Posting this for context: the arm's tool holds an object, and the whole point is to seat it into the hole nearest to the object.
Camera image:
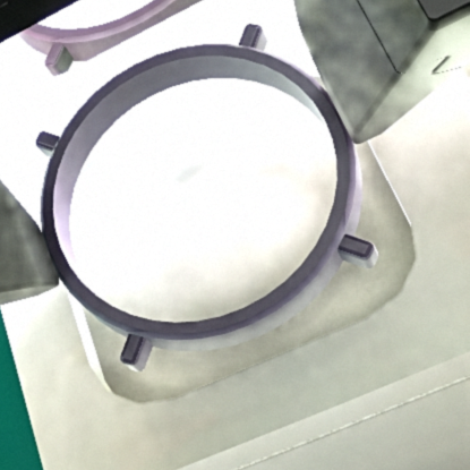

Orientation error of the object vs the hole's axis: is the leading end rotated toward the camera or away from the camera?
Away
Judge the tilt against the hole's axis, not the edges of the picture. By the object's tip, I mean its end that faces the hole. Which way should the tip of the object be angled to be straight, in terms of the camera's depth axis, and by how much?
Toward the camera, 11°
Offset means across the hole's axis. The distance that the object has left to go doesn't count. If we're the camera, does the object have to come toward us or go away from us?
away from us
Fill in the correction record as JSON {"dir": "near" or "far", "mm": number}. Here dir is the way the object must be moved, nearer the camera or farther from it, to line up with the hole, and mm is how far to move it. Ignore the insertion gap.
{"dir": "far", "mm": 1}
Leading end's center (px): [201, 204]
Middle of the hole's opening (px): [212, 219]
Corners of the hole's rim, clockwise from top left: [29, 168], [312, 26], [444, 286], [105, 428]
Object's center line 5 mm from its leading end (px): [192, 191]
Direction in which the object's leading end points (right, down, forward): [0.45, 0.31, 0.84]
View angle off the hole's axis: 36°
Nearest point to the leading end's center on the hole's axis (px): [199, 199]
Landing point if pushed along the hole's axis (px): [214, 223]
